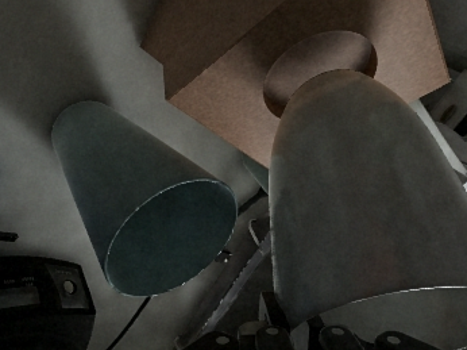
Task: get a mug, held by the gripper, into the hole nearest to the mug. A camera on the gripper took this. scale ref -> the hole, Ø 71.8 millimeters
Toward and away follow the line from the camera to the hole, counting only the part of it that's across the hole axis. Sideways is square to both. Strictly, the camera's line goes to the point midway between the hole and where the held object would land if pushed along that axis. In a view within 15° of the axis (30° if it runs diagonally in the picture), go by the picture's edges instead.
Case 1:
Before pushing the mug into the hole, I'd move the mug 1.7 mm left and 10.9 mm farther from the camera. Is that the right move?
No. That move goes the wrong way. Swing the mug's tail end 13° farther from the camera, pivoting on its leading end. Move the mug 1.7 mm left and 10.9 mm closer to the camera. Then push it straight in.
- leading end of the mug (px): [330, 115]
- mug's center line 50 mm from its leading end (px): [346, 170]
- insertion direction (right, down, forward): [-0.13, -0.93, 0.34]
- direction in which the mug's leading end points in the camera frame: [-0.04, -0.84, 0.53]
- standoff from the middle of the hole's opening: 17.5 mm
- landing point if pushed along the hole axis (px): [324, 93]
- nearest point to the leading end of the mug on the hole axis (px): [324, 105]
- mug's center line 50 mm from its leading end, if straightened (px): [348, 181]
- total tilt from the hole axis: 13°
